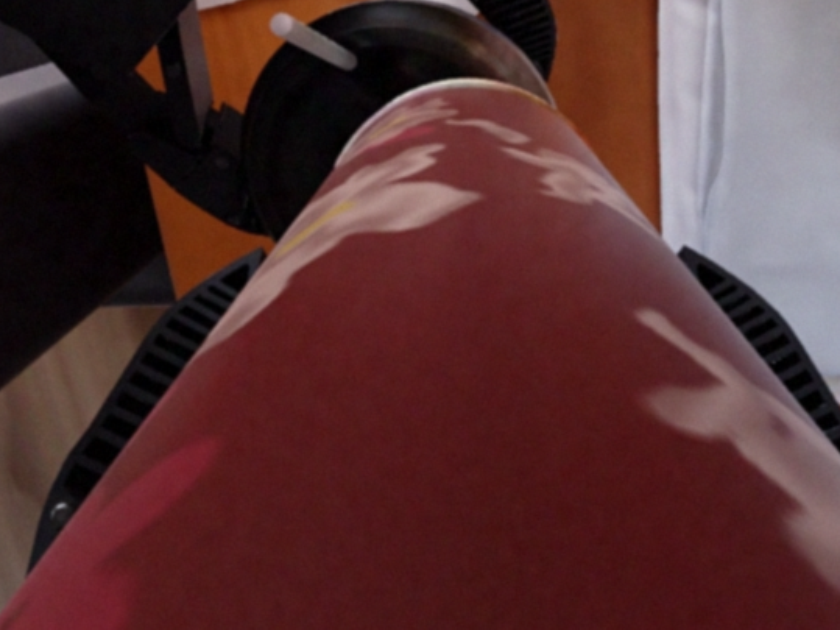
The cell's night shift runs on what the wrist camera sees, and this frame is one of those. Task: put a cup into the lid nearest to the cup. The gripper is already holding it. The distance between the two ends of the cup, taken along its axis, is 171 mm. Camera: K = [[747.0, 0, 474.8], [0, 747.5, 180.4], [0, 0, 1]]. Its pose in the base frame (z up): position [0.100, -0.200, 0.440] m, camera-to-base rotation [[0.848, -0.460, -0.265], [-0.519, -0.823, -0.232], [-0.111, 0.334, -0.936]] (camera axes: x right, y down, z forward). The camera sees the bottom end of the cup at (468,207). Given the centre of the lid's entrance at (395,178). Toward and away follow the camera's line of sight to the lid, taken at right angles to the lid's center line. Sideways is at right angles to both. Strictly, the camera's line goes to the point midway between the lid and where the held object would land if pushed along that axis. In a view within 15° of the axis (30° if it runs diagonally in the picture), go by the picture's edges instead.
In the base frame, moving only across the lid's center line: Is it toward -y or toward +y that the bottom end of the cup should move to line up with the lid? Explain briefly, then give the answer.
Move to the right ≈ -20.0 mm, along [0.55, -0.83, 0.00]
Move further from the camera ≈ 8.6 mm, along [-0.83, -0.55, 0.00]
y: -20.0 × -0.83 + 8.6 × -0.55 = 11.9 mm
=> +y
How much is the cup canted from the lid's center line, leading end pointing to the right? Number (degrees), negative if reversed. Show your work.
Leading end at (468,207)
50 mm back along its center line: (470,310)
If it were straight, that would be at (435,309)
The difference has a component of 31.7 px to the right
At about 5.52 px/mm, that's 31.7 / 5.52 = 5.7 mm
Its back end leans asin(5.7 / 50) = 7° that way, so its leading end points to the left
=> -7
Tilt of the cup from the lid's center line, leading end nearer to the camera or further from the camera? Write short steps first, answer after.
Leading end at (468,207)
50 mm back along its center line: (470,310)
If it were straight, that would be at (435,309)
The difference has a component of 13.6 px nearer to the camera
At about 4.87 px/mm, that's 13.6 / 4.87 = 2.8 mm
Its back end leans asin(2.8 / 50) = 3° that way, so its leading end points further from the camera
=> further
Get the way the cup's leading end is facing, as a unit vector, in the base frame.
[-0.11, 0.06, -0.99]
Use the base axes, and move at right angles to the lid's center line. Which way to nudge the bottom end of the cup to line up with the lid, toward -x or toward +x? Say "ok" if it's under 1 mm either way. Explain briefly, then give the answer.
Move to the right ≈ -20.0 mm, along [0.55, -0.83, 0.00]
Move further from the camera ≈ 8.6 mm, along [-0.83, -0.55, 0.00]
x: -20.0 × 0.55 + 8.6 × -0.83 = -18.1 mm
=> -x
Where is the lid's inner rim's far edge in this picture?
(348,282)
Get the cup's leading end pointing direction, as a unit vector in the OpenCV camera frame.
[-0.02, -0.33, 0.94]
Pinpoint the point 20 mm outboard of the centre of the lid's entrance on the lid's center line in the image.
(378,205)
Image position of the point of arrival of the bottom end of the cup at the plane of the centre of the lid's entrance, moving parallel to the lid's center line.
(476,183)
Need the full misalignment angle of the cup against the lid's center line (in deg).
7°
